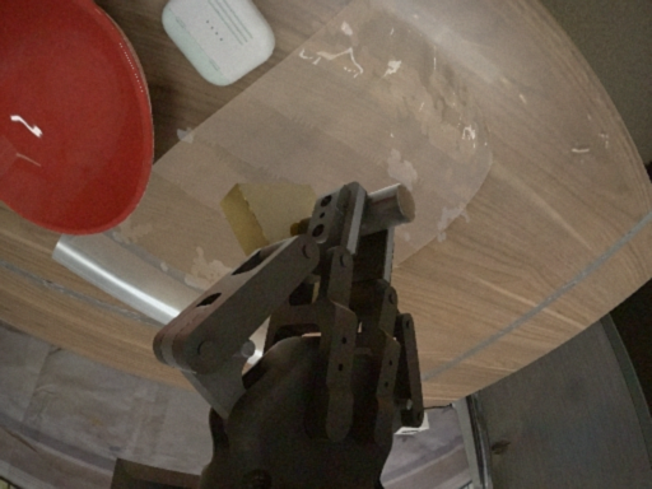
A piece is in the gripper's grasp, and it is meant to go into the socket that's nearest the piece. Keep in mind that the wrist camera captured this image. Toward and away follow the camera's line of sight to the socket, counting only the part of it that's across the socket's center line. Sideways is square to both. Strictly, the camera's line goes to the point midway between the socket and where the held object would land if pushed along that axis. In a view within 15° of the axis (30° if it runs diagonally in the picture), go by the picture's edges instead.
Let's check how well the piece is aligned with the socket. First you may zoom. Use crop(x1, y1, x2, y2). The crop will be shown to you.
crop(280, 150, 420, 290)
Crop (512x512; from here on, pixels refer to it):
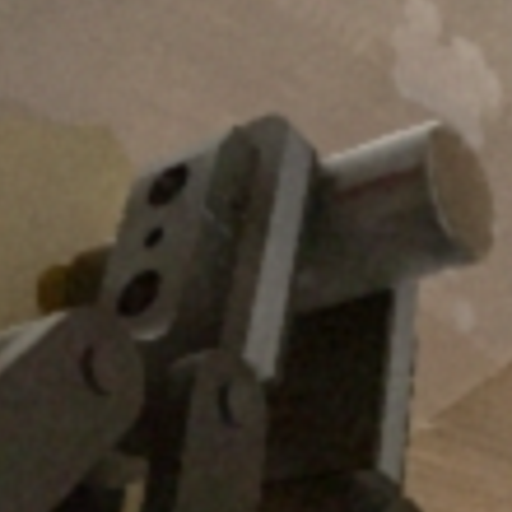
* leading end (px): x=102, y=306
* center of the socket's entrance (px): x=86, y=319
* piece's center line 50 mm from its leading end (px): x=384, y=215
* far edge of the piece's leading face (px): x=135, y=284
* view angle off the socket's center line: 57 deg
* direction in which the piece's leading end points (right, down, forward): [-0.74, 0.21, 0.63]
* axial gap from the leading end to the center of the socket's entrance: 4 mm
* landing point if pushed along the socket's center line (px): x=85, y=320
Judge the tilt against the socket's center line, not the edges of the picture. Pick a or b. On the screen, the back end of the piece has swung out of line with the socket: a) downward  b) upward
a
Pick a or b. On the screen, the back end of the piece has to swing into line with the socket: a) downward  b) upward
b
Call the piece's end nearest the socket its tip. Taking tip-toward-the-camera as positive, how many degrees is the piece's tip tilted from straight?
-12 degrees
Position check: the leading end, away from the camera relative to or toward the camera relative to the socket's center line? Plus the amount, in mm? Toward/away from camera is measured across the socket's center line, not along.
0 mm
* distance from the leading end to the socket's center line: 0 mm
